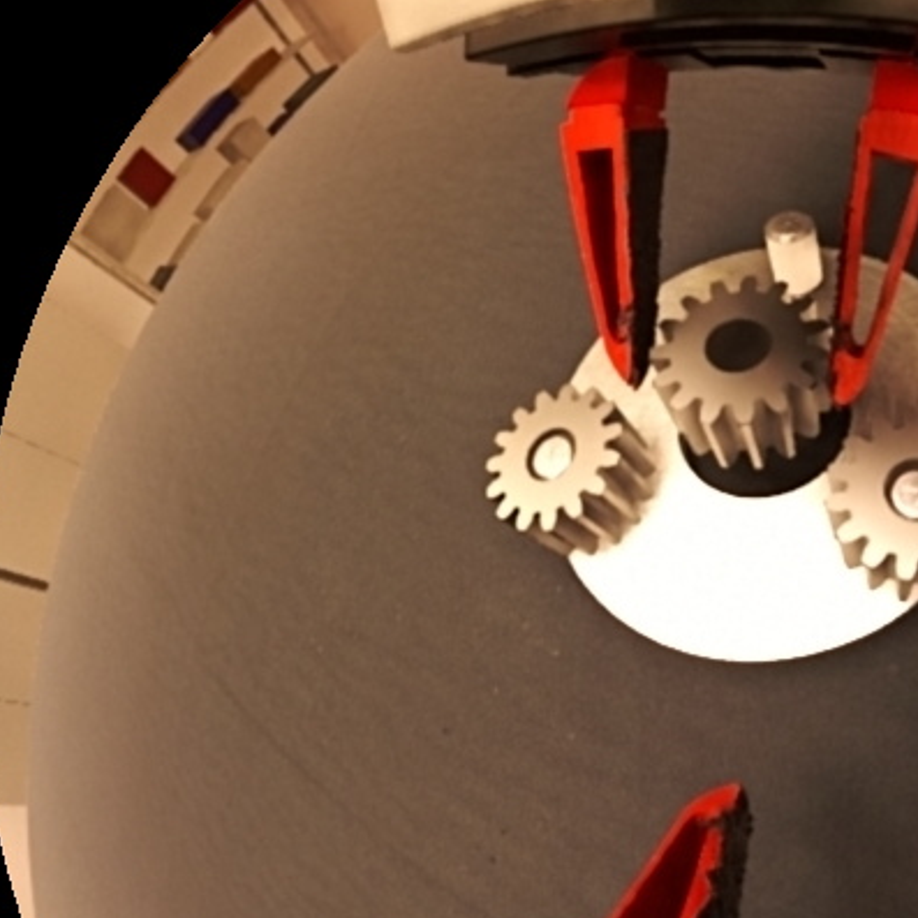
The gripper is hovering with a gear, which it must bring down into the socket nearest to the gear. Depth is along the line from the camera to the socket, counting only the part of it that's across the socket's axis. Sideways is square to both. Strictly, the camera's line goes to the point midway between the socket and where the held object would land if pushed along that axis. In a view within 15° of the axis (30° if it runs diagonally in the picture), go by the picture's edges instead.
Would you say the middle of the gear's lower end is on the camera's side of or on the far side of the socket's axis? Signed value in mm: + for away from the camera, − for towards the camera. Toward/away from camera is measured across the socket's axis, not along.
-0.9
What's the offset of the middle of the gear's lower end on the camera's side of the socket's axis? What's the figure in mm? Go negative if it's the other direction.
0.9
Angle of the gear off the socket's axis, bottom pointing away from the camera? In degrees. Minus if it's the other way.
4
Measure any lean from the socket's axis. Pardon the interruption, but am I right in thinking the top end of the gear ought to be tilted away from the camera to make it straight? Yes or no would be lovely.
Yes
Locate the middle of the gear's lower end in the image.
(751, 396)
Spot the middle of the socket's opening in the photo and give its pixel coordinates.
(762, 417)
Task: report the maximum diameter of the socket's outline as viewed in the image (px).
177
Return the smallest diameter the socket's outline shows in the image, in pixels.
148
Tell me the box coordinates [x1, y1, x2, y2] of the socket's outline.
[678, 346, 851, 499]
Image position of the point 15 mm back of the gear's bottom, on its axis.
(743, 367)
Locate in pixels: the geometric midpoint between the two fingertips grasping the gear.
(742, 371)
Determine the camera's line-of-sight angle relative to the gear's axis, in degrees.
30
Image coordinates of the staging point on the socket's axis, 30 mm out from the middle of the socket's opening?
(740, 360)
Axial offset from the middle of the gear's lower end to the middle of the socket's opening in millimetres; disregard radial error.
14.2 mm
